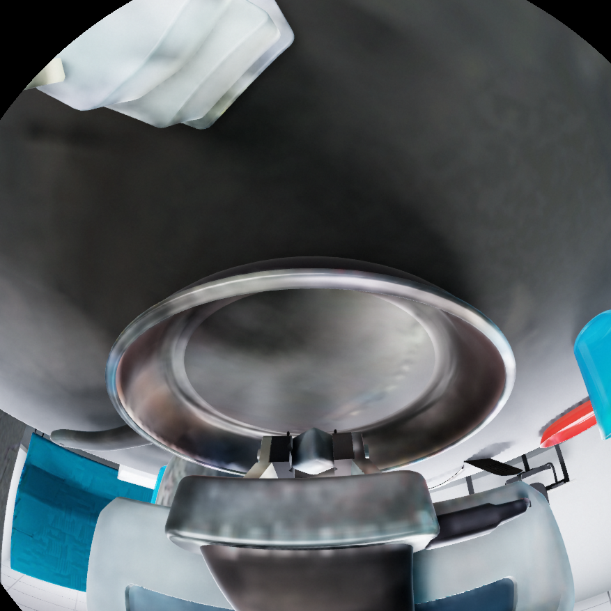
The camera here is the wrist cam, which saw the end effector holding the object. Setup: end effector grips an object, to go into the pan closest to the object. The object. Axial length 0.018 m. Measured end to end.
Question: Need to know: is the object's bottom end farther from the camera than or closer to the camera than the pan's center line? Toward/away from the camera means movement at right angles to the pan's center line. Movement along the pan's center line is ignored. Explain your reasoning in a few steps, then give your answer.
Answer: Leading end at x=313, y=436, pan at x=311, y=441
Gap along the axis ≈ 3.9 mm
Pushed straight in, it lands at x=313, y=429
Its miss has a component of 11.9 px closer to the camera
Scale that way ≈ 0.62 px/mm
Offset = 11.9 / 0.62 = 19.2 mm
=> closer
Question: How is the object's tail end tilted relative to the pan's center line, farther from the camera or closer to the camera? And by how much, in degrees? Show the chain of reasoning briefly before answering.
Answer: If it were straight, the object would be seen about 69° from end-on
It's seen about 60° from end-on
Its tail end leans 69 - 60 = 9° closer to the camera, so its leading end points farther from the camera
=> 9 degrees closer
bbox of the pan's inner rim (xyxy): [115, 290, 506, 479]
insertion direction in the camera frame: [-0.06, -0.78, 0.62]
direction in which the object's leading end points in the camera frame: [-0.05, -0.68, 0.73]
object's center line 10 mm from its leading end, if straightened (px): x=314, y=454
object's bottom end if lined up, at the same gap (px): x=312, y=447
